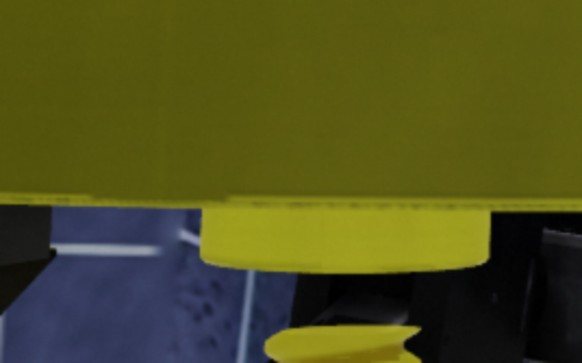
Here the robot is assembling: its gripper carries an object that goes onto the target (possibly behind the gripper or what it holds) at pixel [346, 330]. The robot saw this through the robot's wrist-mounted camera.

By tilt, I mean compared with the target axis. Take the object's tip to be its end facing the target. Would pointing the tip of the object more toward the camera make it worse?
No
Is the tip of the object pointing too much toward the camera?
No
